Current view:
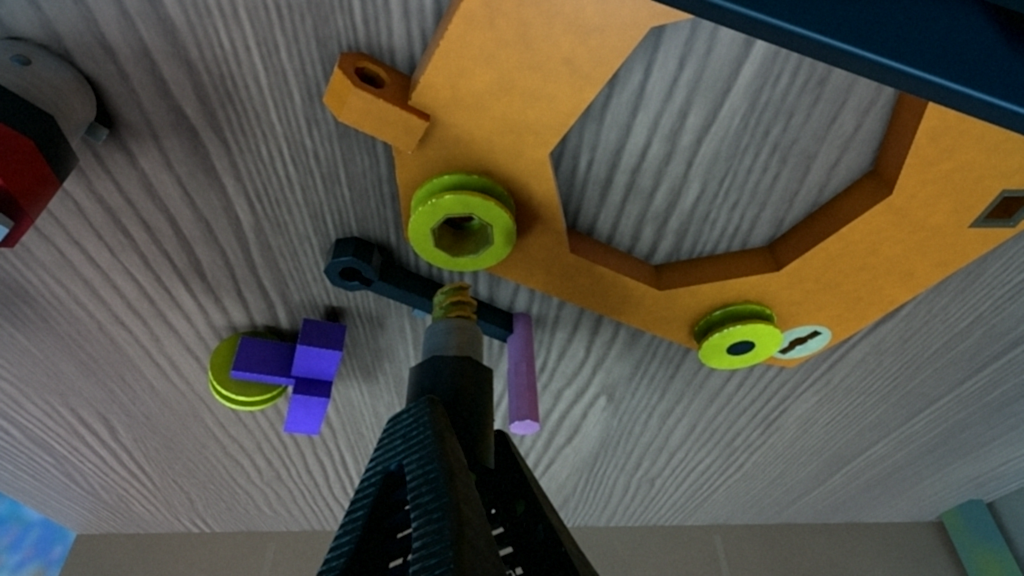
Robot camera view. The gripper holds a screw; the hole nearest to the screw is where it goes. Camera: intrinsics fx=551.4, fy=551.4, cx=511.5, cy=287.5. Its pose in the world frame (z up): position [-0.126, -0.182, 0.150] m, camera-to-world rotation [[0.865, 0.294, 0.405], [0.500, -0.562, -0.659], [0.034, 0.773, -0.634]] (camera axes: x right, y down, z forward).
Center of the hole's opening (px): (462, 237)
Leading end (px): (455, 291)
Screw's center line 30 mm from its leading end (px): (451, 384)
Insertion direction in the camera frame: [-0.03, -0.77, 0.63]
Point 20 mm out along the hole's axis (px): (461, 286)
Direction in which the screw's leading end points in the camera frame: [-0.03, -0.77, 0.64]
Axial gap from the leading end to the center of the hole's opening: 24 mm
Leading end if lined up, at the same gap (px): (460, 298)
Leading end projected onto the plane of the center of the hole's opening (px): (457, 230)

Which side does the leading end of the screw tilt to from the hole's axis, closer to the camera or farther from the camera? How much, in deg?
0°

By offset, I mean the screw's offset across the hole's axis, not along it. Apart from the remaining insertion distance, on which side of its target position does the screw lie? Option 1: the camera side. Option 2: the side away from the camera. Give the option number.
1

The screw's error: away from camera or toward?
Toward the camera.

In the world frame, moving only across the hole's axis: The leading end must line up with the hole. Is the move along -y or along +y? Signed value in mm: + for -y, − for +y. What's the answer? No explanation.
2

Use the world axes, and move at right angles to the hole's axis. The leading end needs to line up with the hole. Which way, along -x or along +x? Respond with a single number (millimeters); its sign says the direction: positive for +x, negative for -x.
3

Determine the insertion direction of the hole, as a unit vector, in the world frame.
[0.00, 0.00, -1.00]

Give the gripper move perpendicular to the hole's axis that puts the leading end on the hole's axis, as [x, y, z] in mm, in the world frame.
[2.6, -2.0, 0.0]
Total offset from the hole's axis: 3 mm
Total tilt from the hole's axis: 1°
